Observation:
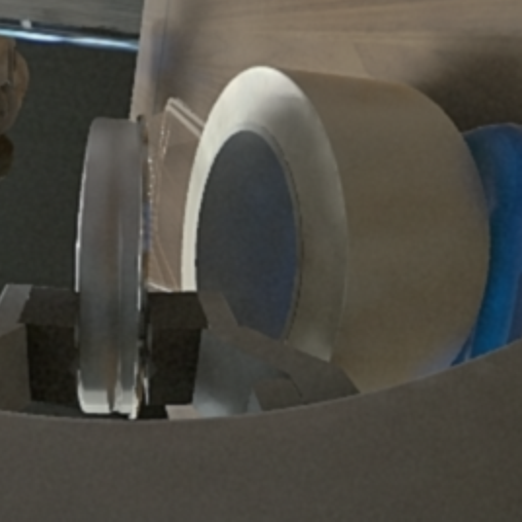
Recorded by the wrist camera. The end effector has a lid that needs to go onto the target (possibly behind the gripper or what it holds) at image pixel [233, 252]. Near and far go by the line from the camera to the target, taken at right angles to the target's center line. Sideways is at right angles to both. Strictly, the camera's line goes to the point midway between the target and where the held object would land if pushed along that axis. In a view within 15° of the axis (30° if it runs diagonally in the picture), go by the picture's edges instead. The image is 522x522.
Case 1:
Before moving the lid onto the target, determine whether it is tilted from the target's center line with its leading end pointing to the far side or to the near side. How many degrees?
Near side, 8 degrees
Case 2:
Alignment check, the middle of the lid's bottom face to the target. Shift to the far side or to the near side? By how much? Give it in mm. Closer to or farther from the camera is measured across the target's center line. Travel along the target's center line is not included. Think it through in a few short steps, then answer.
Leading end at (138, 266), target at (233, 252)
Gap along the axis ≈ 30.7 mm
Pushed straight on, it lands at (240, 266)
Its miss has a component of 7.7 px to the near side
Scale that way ≈ 1.29 px/mm
Offset = 7.7 / 1.29 = 6.0 mm
Answer: Far side, 6.0 mm
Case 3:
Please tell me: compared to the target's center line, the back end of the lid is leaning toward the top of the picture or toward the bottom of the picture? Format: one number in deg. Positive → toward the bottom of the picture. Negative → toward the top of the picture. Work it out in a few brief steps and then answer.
Leading end at (138, 266)
10 mm back along its center line: (102, 265)
If it were straight, that would be at (103, 264)
The difference has a component of 0.7 px toward the bottom of the picture
At about 3.49 px/mm, that's 0.7 / 3.49 = 0.2 mm
Its back end leans asin(0.2 / 10) = 1° that way, so its leading end points toward the top of the picture
Answer: 1
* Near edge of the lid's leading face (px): (152, 271)
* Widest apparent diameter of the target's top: 374 px
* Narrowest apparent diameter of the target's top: 161 px
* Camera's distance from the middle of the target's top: 14.6 cm
